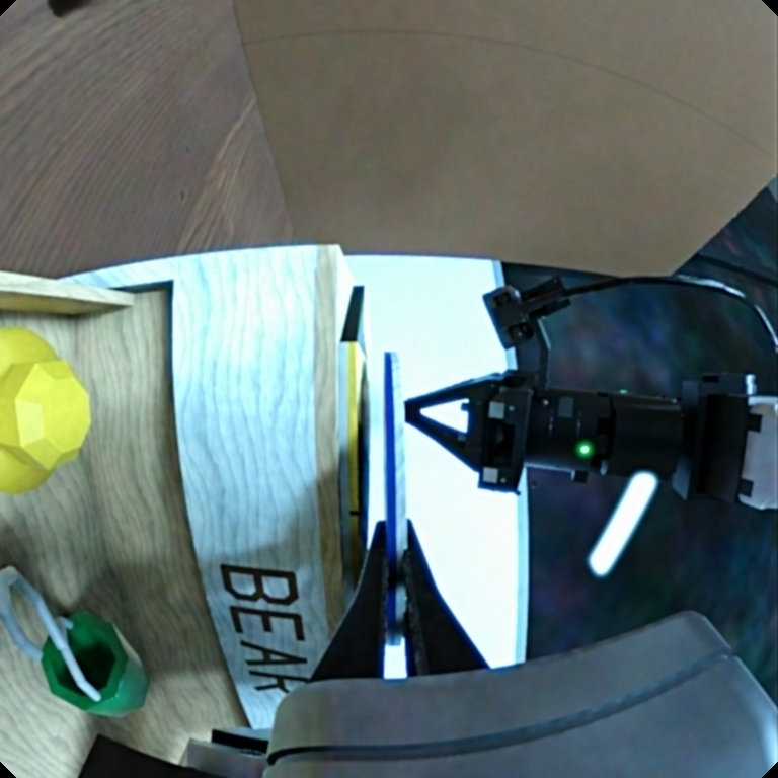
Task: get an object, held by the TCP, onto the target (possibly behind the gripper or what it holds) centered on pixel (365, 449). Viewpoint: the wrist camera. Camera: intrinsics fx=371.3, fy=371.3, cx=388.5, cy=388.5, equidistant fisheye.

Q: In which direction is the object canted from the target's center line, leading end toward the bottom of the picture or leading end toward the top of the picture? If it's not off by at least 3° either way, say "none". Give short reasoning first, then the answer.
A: Leading end at (384, 498)
10 mm back along its center line: (405, 498)
If it were straight, that would be at (405, 498)
The difference has a component of 0.2 px toward the top of the picture
At about 2.04 px/mm, that's 0.2 / 2.04 = 0.1 mm
Its tail end leans asin(0.1 / 10) = 1° that way, so its leading end points toward the bottom of the picture
So: none

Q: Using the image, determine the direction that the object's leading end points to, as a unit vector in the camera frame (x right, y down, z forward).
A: [-1.00, 0.00, -0.02]

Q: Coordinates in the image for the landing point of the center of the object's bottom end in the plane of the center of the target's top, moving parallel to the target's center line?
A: (363, 498)
